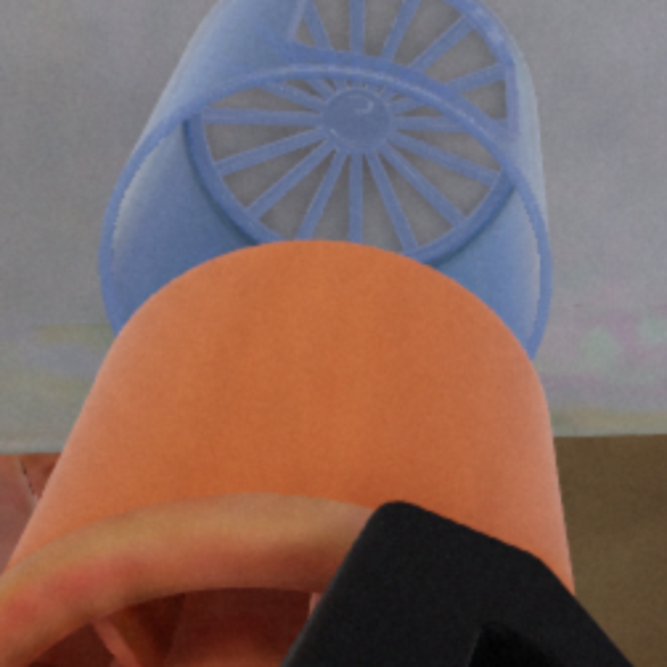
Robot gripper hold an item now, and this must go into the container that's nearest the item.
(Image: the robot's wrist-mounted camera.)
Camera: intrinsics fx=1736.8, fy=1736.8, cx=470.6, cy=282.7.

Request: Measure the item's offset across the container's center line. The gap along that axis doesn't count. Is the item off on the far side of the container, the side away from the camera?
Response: Yes
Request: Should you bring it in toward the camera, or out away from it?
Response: In toward the camera
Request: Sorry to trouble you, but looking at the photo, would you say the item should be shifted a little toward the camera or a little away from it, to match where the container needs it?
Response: toward
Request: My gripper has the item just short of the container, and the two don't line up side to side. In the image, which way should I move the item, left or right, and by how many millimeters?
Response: Left, 2.9 mm
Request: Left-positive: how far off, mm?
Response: -2.9 mm
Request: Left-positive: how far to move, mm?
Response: 2.9 mm
